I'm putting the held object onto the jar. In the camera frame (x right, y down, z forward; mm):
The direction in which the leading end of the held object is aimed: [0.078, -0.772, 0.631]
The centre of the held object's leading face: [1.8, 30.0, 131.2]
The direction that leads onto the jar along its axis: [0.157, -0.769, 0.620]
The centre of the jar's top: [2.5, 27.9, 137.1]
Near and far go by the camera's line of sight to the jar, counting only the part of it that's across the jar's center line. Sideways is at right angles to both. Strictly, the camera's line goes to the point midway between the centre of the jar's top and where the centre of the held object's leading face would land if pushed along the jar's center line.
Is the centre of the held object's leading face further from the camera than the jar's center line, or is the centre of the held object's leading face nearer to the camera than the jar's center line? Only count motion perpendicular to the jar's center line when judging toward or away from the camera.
Nearer
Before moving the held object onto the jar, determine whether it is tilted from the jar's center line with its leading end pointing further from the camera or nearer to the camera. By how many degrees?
Further, 1°
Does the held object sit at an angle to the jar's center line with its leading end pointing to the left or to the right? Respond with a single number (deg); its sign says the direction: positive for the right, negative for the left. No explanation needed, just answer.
-5
